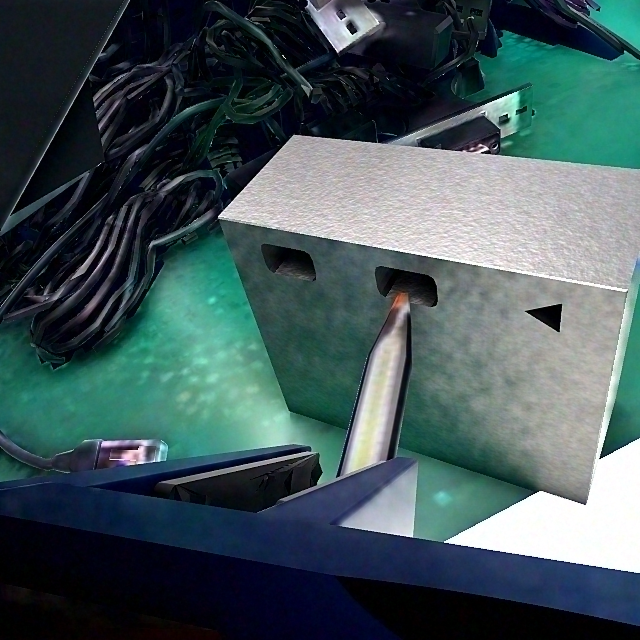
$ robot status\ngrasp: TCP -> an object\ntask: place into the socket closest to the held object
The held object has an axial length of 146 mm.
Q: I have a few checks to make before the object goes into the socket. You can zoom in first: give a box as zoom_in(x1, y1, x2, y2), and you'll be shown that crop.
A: zoom_in(280, 240, 460, 420)
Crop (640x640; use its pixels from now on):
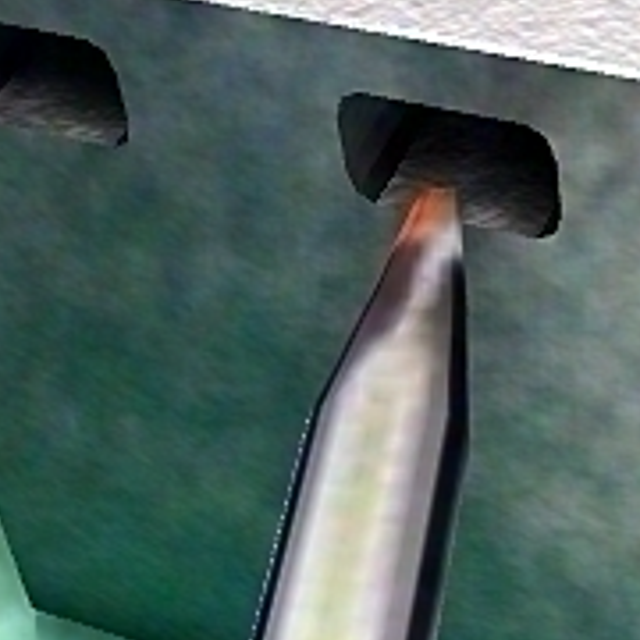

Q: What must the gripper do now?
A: Tilt the object's rear end 13° to the left and 5° further from the camera, pivoting on its leading end. Then guide it straight in.

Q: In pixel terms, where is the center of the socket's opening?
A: (447,165)

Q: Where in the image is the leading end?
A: (441,191)

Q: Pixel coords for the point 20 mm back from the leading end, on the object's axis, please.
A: (390,427)

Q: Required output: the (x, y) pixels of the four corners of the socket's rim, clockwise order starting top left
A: (331,86), (554,130), (564,244), (350,198)

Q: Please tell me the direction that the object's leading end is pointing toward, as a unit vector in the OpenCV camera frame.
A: [0.24, -0.74, 0.63]

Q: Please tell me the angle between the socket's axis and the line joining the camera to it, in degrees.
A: 49

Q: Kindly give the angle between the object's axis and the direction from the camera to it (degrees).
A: 47

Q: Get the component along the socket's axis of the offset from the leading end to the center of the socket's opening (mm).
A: 2.3

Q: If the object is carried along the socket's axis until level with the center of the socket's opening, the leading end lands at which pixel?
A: (454,168)
